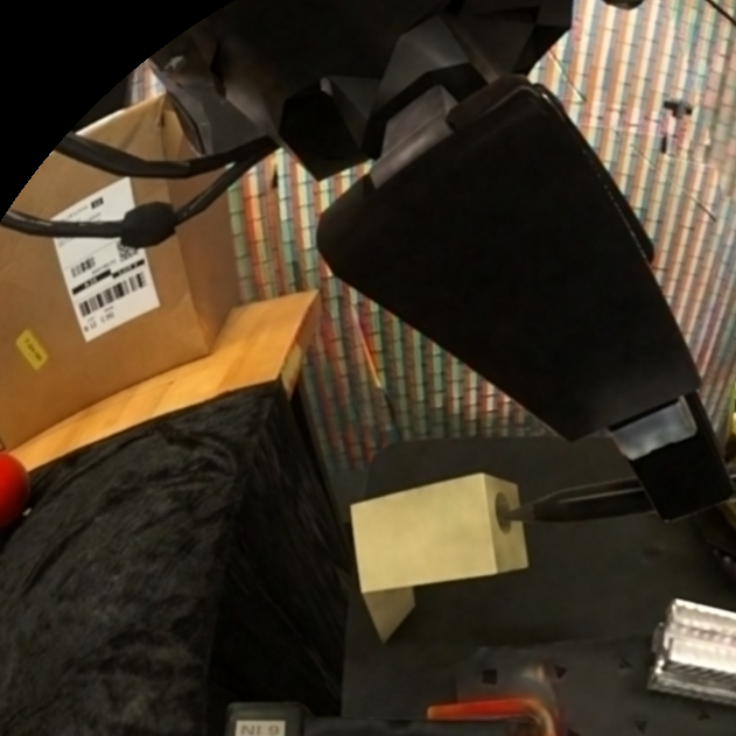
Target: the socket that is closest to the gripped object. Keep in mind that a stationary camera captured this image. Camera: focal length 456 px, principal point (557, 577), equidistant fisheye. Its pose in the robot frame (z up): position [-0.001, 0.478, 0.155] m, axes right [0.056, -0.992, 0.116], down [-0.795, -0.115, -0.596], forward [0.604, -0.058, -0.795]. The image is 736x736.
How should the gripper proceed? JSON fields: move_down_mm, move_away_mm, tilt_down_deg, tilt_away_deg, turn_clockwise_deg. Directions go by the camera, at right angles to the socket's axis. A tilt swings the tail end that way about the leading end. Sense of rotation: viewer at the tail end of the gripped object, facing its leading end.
{"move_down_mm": -1.3, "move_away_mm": 5.5, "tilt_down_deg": 0, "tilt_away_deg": 1, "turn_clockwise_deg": 0}
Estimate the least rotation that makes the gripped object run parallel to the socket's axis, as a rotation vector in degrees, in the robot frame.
[0, 0, 0]
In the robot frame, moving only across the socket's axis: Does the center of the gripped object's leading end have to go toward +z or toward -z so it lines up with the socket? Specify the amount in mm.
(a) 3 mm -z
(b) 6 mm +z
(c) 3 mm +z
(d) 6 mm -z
a
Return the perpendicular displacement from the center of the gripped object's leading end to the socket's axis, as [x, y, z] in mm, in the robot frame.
[4.9, -1.1, -2.5]
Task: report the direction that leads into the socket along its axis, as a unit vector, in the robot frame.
[0.00, 0.92, -0.38]
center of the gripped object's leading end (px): (504, 517)
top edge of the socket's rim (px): (499, 491)
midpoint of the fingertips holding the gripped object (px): (696, 489)
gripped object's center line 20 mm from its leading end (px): (568, 506)
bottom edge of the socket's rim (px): (507, 534)
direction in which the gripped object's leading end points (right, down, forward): [-0.96, 0.12, 0.26]
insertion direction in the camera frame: [-0.96, 0.12, 0.25]
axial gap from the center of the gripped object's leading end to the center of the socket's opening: 2 mm
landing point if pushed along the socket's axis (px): (498, 518)
